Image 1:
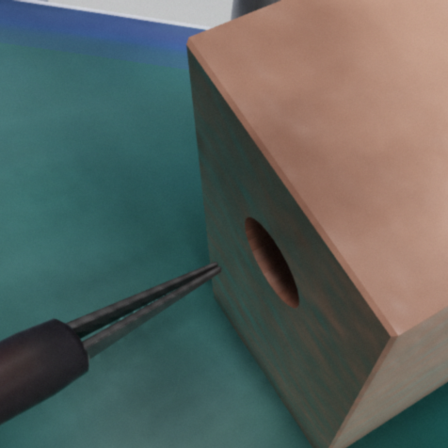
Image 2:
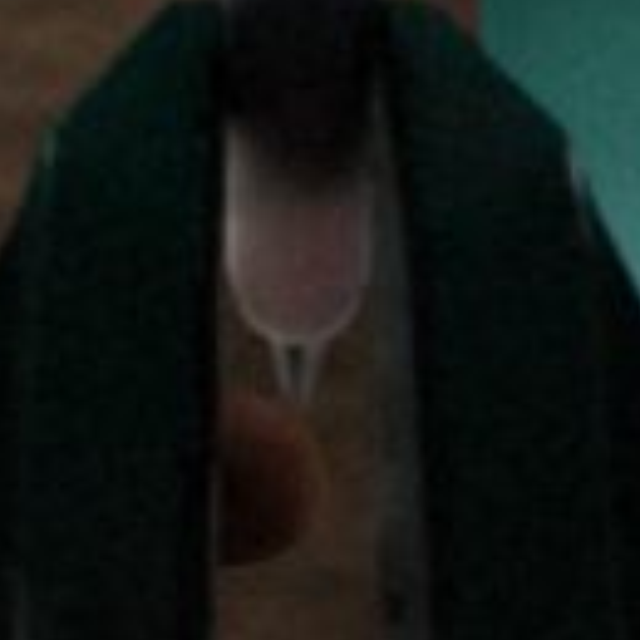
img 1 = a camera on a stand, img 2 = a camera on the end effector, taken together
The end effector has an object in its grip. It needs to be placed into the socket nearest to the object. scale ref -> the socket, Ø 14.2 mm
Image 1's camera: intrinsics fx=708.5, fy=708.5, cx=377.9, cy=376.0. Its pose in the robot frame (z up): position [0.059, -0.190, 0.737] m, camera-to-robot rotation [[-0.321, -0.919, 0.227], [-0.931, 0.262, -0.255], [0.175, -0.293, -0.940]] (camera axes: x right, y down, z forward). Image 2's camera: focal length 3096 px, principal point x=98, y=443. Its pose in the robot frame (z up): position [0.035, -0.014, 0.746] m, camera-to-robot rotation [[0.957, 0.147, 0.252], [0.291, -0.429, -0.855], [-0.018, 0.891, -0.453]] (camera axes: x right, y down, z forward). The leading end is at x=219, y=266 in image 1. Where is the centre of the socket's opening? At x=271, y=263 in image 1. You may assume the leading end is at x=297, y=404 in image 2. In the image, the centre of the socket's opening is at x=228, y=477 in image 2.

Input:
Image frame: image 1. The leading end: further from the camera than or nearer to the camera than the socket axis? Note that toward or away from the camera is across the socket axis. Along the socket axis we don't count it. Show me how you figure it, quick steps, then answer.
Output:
Image 1: leading end at x=219, y=266, socket at x=271, y=263
Image 2: leading end at x=297, y=404, socket at x=228, y=477
Let g be the gap along the axis, d the offset away from image 1's camera, and s the offset downward in image 1
s ≈ -3.1 mm
In image 1 it looks 6.8 mm out along the axis: 0.97 g + 0.26 d = 6.8
In image 2 it looks 5.8 mm out along the axis: 0.45 g + 0.86 d + 0.24 s = 5.8
Solving: g = 5.8 mm, d = 4.6 mm
Answer: Further
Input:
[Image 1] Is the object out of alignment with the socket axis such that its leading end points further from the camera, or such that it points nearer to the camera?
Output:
Further
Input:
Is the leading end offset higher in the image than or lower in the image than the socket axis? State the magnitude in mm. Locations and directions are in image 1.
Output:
Higher, 3.1 mm
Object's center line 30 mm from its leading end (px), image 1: x=19, y=373
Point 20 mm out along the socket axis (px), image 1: x=142, y=332
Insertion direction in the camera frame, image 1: [0.81, -0.50, 0.31]
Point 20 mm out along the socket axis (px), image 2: x=246, y=345
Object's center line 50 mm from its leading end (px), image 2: x=299, y=111
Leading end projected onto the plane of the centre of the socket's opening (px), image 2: x=291, y=441
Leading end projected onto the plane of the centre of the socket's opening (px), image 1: x=253, y=248
